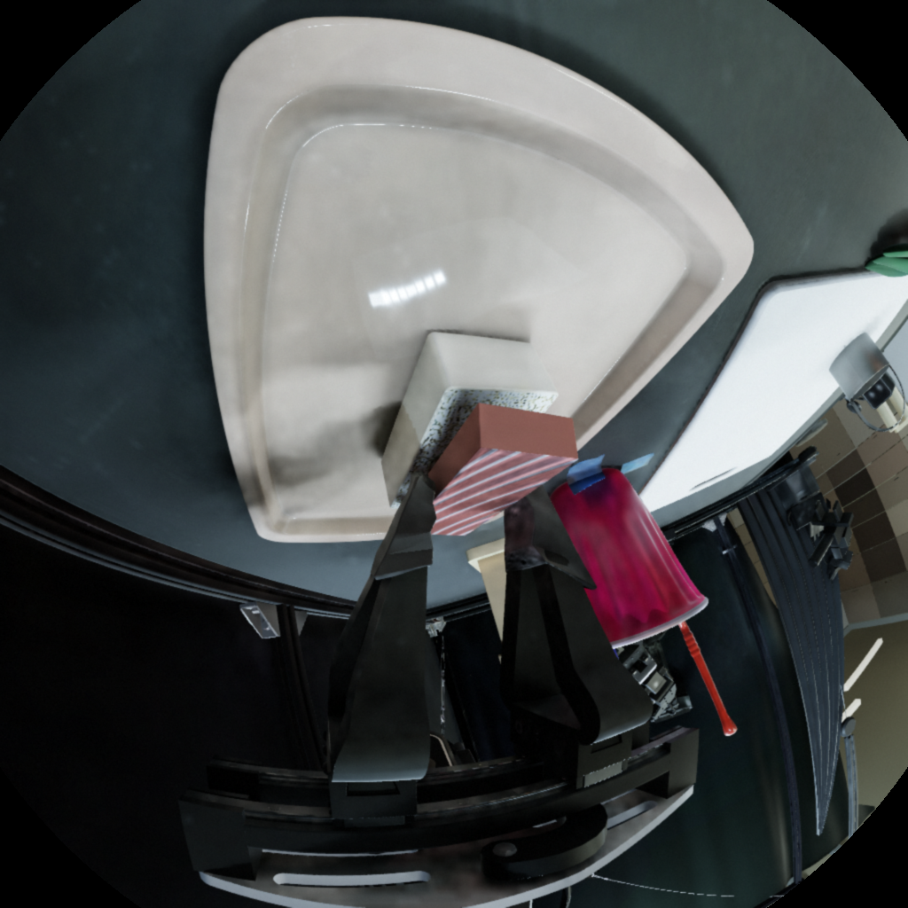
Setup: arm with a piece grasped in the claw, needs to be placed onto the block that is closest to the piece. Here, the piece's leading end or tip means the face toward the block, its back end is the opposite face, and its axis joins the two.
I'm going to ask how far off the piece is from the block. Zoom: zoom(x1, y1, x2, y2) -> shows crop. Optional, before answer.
zoom(320, 290, 640, 610)
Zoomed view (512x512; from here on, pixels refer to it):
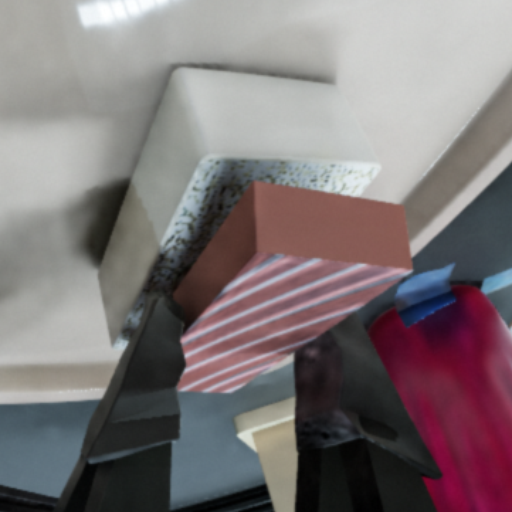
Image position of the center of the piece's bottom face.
(237, 293)
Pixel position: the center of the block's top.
(228, 276)
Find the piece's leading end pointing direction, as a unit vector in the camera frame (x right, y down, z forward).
[-0.03, -0.91, 0.42]
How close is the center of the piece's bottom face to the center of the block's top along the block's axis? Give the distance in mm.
8 mm
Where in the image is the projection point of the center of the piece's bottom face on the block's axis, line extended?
(238, 309)
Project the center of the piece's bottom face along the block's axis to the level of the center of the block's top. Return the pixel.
(226, 258)
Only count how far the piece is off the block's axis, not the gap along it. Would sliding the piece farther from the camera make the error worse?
No
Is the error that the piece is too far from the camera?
No
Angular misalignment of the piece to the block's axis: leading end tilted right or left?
Right
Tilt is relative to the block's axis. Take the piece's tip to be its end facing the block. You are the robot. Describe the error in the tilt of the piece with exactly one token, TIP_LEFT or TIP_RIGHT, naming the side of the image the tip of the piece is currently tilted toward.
TIP_RIGHT
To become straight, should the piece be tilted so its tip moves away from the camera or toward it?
It should be tilted so its tip moves away from the camera.
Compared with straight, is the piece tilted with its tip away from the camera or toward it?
It's tilted with its tip toward the camera.
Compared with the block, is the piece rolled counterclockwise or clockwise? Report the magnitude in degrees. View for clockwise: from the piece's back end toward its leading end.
4 degrees counterclockwise
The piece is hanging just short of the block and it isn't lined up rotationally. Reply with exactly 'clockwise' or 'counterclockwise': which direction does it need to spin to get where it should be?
clockwise
